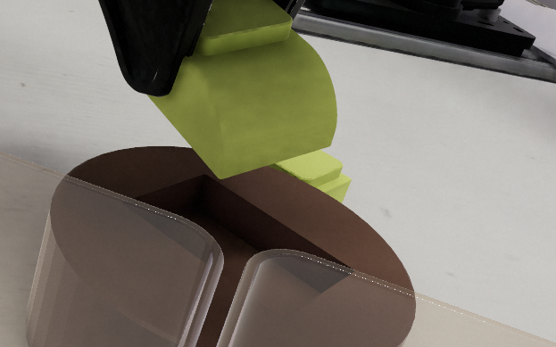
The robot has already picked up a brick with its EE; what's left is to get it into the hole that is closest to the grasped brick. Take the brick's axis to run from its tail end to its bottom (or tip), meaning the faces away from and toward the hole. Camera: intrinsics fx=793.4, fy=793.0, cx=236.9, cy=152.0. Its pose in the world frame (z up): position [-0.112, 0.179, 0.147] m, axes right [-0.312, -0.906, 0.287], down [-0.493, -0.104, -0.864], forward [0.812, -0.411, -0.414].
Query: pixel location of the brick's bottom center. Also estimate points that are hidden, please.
(221, 103)

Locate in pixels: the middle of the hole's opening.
(239, 237)

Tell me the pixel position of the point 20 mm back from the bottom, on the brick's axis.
(235, 33)

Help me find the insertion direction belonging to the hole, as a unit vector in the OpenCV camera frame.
[-0.29, 0.86, 0.41]

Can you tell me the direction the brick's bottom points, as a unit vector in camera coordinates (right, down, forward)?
[-0.17, 0.77, 0.62]

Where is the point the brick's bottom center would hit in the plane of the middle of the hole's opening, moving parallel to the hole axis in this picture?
(195, 189)

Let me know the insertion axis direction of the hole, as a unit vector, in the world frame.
[0.00, 0.00, -1.00]

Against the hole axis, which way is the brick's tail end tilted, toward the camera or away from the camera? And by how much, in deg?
toward, 14 degrees

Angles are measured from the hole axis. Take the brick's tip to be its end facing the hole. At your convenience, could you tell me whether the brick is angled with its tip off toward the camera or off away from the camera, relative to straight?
Away

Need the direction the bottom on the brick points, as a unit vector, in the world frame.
[0.18, -0.18, -0.97]

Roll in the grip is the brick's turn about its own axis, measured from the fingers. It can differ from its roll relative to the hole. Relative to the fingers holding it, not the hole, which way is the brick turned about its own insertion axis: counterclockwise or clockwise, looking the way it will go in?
Clockwise

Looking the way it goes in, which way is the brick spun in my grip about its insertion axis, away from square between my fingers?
Clockwise

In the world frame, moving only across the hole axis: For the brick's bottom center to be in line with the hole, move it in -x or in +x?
-x

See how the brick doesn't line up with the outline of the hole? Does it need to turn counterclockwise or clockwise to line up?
counterclockwise

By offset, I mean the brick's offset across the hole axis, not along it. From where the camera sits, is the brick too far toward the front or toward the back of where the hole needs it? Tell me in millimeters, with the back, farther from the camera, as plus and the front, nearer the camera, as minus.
+16.0 mm

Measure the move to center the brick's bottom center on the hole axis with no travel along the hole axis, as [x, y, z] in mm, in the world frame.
[-20.7, -5.4, 0.0]
